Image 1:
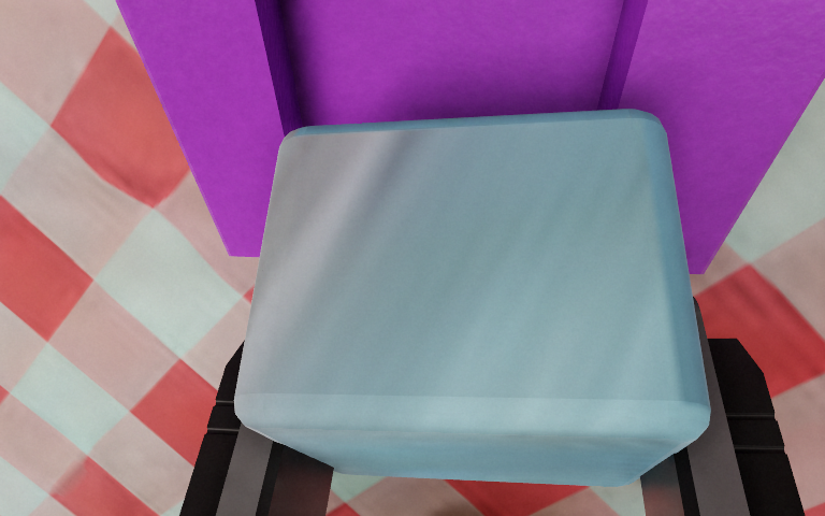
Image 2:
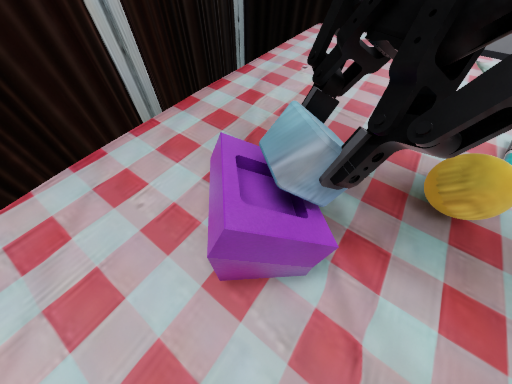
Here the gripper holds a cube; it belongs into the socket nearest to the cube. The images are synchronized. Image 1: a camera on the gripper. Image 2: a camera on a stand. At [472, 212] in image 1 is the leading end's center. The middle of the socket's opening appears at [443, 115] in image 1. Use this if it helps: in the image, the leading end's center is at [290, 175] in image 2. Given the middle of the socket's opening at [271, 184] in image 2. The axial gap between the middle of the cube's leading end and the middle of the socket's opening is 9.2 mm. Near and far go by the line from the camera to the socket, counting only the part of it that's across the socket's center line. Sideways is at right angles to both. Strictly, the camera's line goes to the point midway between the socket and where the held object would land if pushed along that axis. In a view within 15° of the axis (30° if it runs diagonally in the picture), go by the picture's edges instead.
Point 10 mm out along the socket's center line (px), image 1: [440, 159]
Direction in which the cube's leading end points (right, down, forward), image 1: [0.05, -0.90, 0.43]
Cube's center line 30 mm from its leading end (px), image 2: [320, 145]
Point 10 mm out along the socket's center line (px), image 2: [278, 174]
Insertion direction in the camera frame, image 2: [-0.44, 0.69, 0.58]
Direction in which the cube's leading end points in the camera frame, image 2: [-0.60, 0.64, 0.48]
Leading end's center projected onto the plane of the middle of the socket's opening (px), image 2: [284, 184]
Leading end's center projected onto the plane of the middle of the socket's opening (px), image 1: [472, 173]
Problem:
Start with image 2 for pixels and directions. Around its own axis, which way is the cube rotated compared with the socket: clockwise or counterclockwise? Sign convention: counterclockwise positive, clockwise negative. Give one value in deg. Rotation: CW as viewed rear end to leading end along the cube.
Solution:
+6
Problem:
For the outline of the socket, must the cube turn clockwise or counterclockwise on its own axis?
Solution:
Clockwise
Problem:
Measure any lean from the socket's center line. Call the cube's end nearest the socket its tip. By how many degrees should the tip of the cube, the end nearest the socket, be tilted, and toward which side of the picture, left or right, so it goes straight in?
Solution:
9° to the right
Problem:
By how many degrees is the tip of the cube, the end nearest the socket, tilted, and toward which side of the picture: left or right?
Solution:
9° to the left
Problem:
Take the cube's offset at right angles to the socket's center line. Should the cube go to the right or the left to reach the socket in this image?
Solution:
The left
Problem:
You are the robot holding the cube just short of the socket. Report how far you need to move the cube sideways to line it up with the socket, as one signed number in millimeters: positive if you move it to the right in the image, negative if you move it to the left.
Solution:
-7 mm
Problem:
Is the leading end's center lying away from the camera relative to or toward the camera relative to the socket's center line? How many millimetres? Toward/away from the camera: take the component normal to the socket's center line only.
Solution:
Away, 12 mm
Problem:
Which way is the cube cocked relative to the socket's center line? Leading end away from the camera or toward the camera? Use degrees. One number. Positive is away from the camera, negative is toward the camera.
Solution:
-7
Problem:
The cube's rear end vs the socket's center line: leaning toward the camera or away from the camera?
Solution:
Away
